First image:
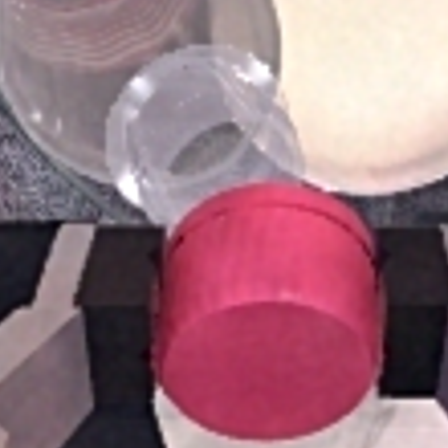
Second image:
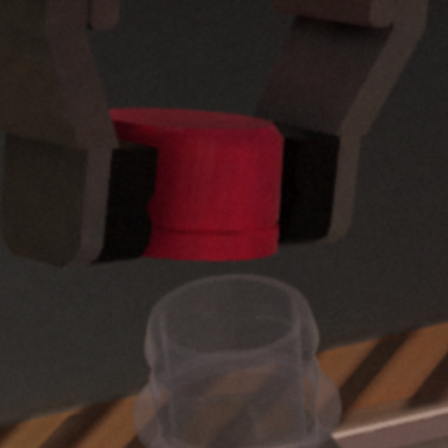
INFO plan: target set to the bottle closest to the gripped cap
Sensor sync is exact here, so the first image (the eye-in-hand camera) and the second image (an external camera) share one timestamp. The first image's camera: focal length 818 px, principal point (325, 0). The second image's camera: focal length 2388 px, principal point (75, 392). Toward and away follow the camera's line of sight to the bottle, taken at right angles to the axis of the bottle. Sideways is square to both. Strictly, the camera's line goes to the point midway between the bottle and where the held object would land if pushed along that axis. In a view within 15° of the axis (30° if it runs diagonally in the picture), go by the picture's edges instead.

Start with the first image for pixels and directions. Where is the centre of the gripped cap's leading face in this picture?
(270, 263)
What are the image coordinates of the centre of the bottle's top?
(231, 182)
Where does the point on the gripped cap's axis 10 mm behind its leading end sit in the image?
(269, 317)
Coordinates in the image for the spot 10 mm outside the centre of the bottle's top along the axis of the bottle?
(251, 216)
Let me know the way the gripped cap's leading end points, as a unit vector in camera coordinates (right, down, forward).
[-0.05, -0.47, 0.88]
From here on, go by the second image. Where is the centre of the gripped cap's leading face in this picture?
(176, 243)
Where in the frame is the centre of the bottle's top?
(229, 315)
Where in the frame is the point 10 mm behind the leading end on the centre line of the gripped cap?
(181, 178)
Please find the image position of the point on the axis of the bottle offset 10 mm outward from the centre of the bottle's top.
(224, 260)
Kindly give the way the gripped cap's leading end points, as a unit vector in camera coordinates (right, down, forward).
[-0.06, 0.97, 0.22]
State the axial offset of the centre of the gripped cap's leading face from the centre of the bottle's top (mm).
11.3
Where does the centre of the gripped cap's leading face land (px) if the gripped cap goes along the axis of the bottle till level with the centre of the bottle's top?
(182, 305)
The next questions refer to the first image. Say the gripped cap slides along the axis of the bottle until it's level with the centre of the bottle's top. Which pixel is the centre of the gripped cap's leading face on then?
(246, 223)
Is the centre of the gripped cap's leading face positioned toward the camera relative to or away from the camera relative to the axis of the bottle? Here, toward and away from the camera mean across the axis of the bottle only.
Away
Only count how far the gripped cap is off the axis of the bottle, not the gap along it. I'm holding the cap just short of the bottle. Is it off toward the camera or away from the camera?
It's off away from the camera.
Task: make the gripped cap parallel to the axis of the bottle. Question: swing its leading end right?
No
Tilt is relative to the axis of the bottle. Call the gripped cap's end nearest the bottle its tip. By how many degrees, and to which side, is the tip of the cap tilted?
23° to the right
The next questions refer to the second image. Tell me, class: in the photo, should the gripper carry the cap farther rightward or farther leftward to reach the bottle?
It should carry it farther rightward.
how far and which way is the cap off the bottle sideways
7.1 mm left
